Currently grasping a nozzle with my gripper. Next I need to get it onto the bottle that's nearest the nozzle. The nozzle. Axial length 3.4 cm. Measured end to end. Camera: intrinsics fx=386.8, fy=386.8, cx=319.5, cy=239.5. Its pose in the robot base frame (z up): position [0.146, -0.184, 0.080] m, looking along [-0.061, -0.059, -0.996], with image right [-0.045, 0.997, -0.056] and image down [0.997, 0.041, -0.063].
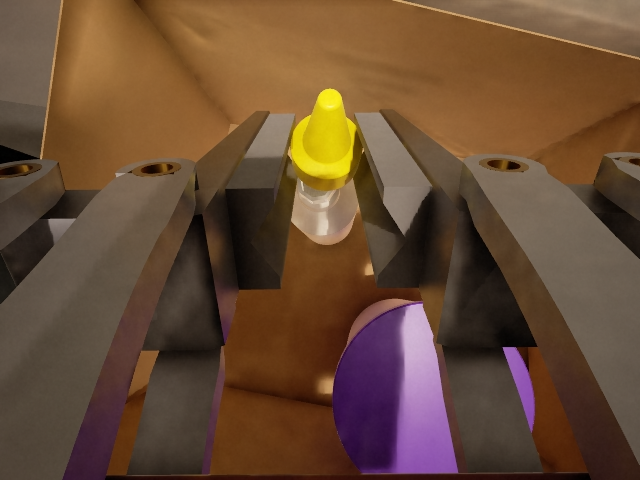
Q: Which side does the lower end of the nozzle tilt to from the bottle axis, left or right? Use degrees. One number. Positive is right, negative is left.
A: -4.0
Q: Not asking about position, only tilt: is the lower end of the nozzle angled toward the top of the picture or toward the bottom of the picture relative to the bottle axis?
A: Down
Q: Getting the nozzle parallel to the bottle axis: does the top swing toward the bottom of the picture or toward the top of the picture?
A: Down
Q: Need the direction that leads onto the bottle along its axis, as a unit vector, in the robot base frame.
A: [0.00, 0.00, -1.00]
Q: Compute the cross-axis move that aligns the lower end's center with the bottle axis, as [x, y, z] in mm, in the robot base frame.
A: [-0.1, -4.8, 0.0]
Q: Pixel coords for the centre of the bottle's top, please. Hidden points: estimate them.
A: (316, 181)
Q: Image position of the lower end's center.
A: (325, 160)
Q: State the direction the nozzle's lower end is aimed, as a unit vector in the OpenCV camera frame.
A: [-0.01, 0.19, 0.98]
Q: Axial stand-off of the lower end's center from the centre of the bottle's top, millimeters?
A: Hard to tell from nearly end-on: about 18 to 34 mm. A side view would settle it.
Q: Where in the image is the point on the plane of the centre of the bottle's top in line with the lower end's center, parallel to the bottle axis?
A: (328, 182)
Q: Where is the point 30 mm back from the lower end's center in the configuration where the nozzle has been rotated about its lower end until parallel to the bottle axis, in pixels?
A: (319, 124)
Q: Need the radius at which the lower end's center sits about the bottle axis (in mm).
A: 4.8 mm
